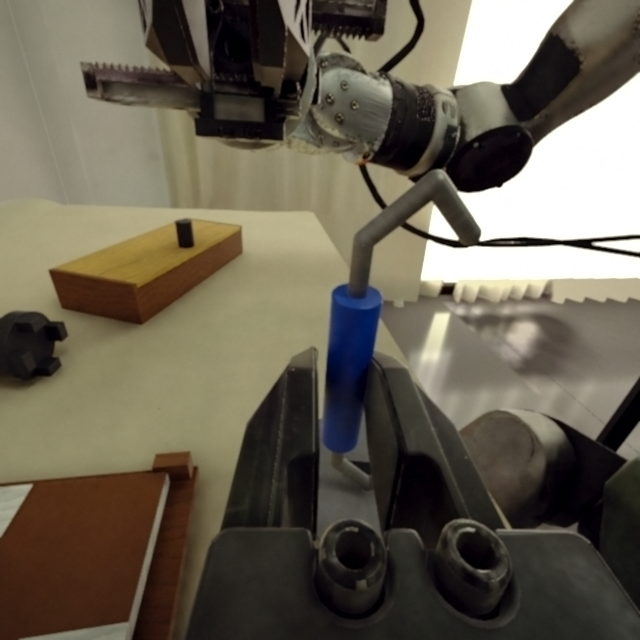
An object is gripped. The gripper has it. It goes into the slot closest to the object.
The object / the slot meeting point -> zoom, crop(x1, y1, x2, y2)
crop(180, 260, 520, 600)
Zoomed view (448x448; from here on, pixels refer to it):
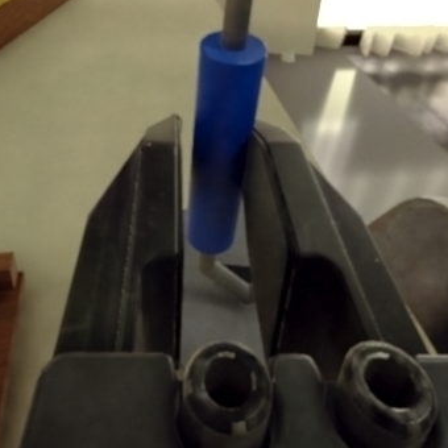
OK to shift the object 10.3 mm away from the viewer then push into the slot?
No. Swing the object's rear end 3.8° away from the viewer, pivoting on its bottom. Then make that move, and slide it straight in.
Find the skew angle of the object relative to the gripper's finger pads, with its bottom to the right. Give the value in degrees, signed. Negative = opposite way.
-0.4
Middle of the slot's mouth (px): (252, 278)
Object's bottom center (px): (246, 299)
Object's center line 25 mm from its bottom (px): (257, 247)
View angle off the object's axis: 31.2°
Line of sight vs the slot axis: 37.4°
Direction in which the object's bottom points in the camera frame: [-0.05, 0.83, 0.56]
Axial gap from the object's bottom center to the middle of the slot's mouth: 3.2 mm
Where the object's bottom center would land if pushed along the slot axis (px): (244, 306)
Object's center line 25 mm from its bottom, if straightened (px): (259, 242)
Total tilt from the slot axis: 3.8°
